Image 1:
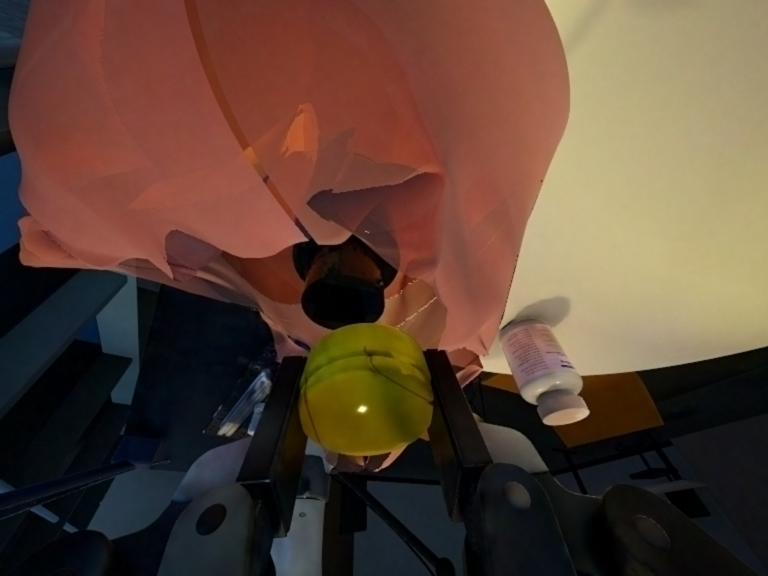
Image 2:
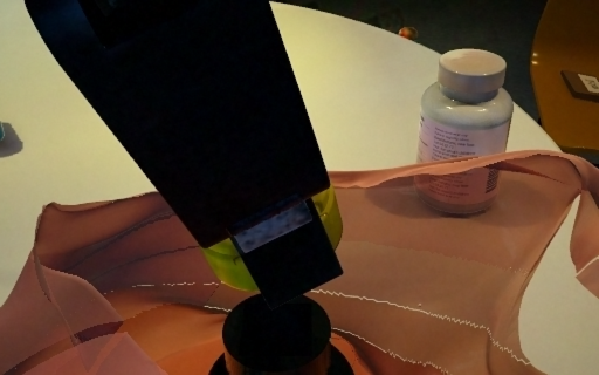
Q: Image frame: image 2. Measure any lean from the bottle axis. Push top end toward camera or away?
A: away
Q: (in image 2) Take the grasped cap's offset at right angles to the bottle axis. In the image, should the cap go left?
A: Yes
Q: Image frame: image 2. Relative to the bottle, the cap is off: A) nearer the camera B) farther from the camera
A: B
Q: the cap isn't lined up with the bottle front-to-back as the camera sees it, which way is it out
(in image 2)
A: back, away from the camera
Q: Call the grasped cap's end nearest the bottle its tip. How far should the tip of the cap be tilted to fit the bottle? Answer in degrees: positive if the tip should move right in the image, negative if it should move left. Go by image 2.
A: -14.5°
